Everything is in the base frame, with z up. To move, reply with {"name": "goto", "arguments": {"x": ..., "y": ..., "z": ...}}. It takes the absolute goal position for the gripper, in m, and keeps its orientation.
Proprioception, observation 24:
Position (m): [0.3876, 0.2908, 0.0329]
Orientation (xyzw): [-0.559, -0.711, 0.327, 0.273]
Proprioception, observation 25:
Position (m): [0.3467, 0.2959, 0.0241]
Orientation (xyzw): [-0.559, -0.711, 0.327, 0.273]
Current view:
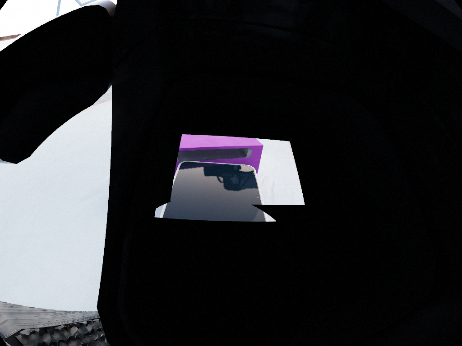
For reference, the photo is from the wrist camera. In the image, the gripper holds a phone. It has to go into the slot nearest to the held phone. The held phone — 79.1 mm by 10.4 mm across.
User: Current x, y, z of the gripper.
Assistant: [0.3467, 0.2959, 0.0241]
